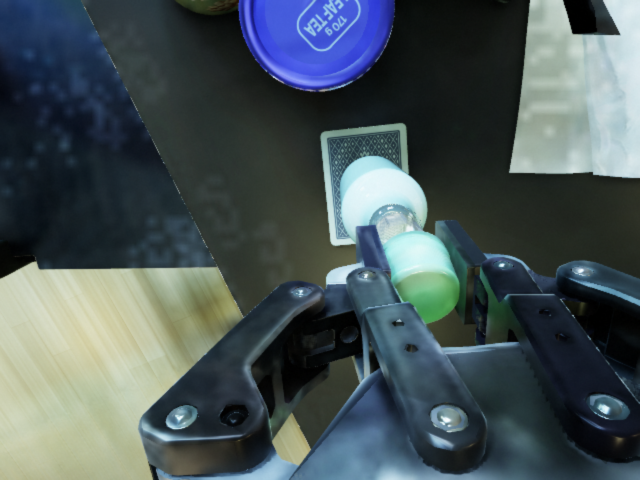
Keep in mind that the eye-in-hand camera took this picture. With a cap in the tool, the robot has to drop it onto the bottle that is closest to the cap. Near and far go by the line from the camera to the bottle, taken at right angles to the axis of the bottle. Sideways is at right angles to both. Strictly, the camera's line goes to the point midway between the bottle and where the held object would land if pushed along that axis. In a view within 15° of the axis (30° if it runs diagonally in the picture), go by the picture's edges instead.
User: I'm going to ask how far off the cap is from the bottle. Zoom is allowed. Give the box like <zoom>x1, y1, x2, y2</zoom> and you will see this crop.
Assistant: <zoom>330, 140, 490, 300</zoom>
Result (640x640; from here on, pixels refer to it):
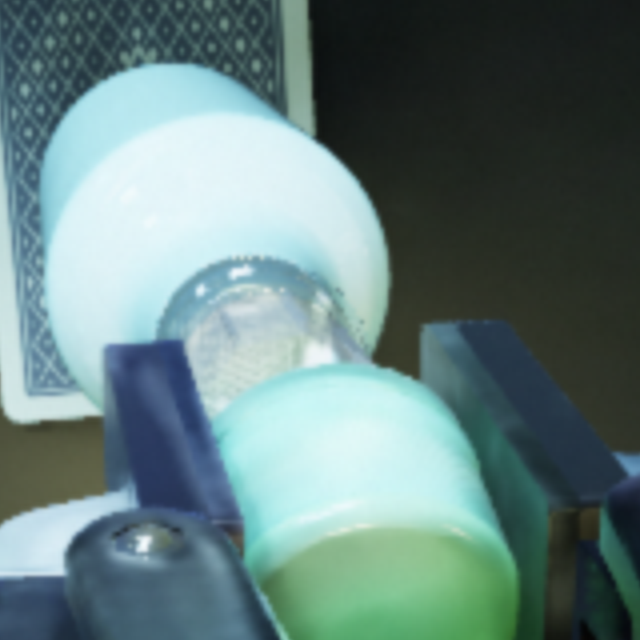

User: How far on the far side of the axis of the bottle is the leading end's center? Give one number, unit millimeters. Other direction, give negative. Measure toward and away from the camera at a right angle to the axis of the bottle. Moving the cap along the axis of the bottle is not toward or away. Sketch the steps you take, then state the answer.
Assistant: Leading end at (324, 484), bottle at (284, 416)
Gap along the axis ≈ 28.6 mm
Pushed straight on, it lands at (279, 400)
Its miss has a component of 16.2 px nearer to the camera
Scale that way ≈ 9.21 px/mm
Offset = 16.2 / 9.21 = 1.8 mm
Answer: -1.8

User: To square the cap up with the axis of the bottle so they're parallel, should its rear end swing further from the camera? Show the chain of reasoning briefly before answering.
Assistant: Leading end at (324, 484)
20 mm back along its center line: (370, 627)
If it were straight, that would be at (365, 561)
The difference has a component of 65.9 px further from the camera
At about 11.84 px/mm, that's 65.9 / 11.84 = 5.6 mm
Its rear end leans asin(5.6 / 20) = 16° that way, so its leading end points nearer to the camera
Answer: No

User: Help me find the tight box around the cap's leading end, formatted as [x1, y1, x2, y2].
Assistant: [180, 360, 469, 597]

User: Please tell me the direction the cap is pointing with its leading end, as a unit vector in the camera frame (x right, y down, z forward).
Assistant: [-0.01, -0.53, 0.85]

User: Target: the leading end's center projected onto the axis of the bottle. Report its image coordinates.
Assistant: (330, 502)
